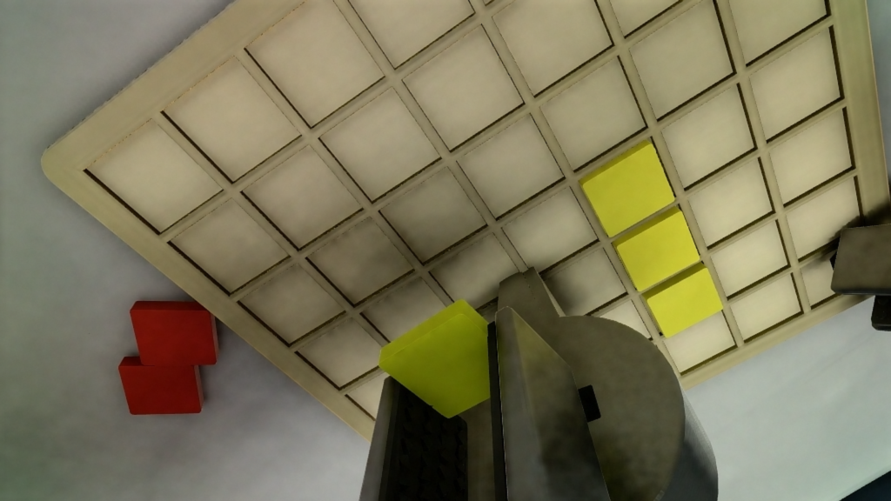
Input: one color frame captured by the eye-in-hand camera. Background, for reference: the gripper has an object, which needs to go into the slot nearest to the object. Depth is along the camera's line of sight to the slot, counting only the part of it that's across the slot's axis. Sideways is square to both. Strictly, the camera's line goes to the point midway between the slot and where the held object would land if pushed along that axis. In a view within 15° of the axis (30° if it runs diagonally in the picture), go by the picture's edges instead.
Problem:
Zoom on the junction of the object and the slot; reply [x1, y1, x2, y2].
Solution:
[350, 181, 670, 501]
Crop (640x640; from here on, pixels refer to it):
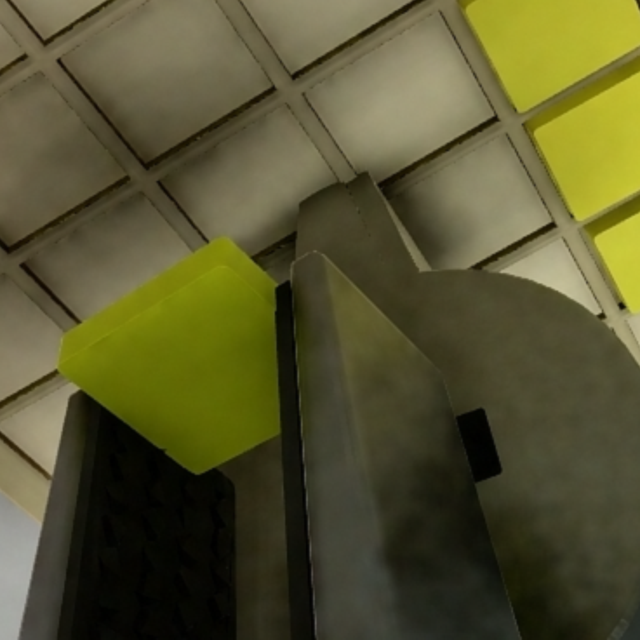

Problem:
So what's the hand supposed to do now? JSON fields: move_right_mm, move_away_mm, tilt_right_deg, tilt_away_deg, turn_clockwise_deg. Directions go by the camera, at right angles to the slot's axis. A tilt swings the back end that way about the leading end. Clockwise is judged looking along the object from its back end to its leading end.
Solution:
{"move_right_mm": 5.8, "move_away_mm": 1.3, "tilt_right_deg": 7, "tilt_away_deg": -6, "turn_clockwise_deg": -1}

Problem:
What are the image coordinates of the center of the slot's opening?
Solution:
(385, 477)

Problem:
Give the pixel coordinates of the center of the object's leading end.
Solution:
(275, 419)

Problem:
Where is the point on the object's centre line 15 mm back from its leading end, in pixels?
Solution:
(195, 351)

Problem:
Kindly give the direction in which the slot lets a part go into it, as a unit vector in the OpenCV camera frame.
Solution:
[0.52, 0.69, 0.51]

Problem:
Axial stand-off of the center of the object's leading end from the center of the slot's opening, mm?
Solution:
22.4 mm

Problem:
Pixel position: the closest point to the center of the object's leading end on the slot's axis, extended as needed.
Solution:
(306, 381)

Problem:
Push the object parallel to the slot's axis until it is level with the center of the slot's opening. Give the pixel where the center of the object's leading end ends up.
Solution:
(357, 513)
